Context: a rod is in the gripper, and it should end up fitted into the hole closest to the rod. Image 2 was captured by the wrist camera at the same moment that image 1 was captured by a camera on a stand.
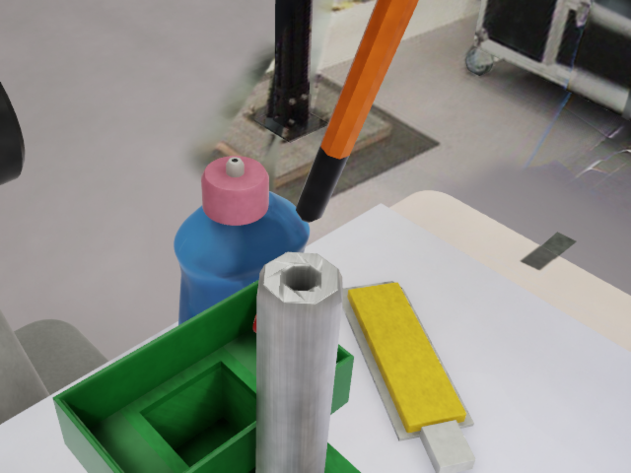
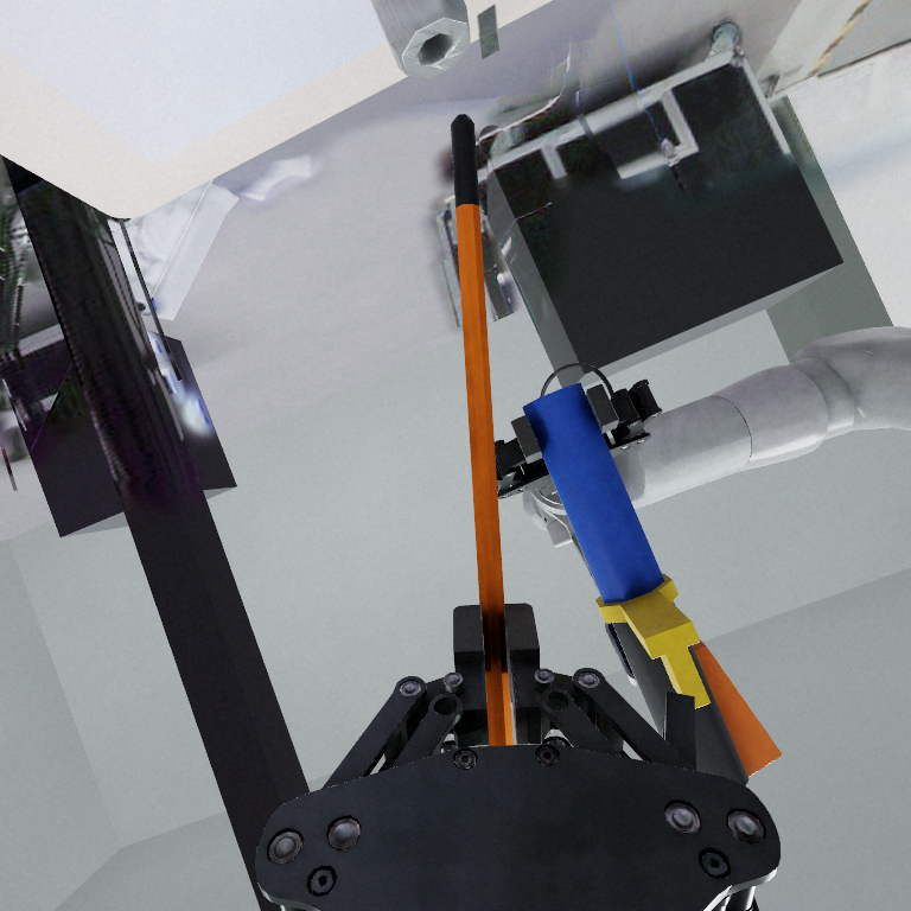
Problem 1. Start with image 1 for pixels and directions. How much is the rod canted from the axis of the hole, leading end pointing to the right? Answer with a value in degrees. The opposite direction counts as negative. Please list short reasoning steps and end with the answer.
Leading end at (306, 216)
50 mm back along its center line: (365, 76)
If it were straight, that would be at (317, 35)
The difference has a component of 49.0 px to the right
At about 4.68 px/mm, that's 49.0 / 4.68 = 10.5 mm
Its rear end leans asin(10.5 / 50) = 12° that way, so its leading end points to the left
=> -12
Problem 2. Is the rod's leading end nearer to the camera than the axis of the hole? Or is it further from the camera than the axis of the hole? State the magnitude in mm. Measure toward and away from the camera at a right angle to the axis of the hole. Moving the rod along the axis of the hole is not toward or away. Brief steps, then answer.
Image 1: leading end at (306, 216), hole at (301, 276)
Image 2: leading end at (461, 117), hole at (436, 50)
Let g be the gap along the axis, d the offset away from image 1's camera, and s the offset to the right in image 1
s ≈ 0.6 mm
In image 1 it looks 15.8 mm out along the axis: 0.74 g + 0.67 d = 15.8
In image 2 it looks -0.9 mm across the axis (right is positive): 0.61 d - 0.79 s = -0.9
Solving: g = 22.0 mm, d = -0.7 mm
=> 0.7 mm nearer
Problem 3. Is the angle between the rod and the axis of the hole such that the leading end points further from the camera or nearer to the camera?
further
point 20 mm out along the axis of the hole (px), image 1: (304, 220)
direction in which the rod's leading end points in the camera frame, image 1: [-0.25, 0.56, 0.79]
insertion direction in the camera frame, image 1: [-0.05, 0.77, 0.63]
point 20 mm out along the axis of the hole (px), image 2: (462, 110)
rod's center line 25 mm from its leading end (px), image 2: (467, 200)
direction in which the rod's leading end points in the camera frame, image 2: [-0.06, -1.00, 0.04]
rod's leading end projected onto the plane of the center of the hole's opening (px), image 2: (433, 51)
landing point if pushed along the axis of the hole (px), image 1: (303, 278)
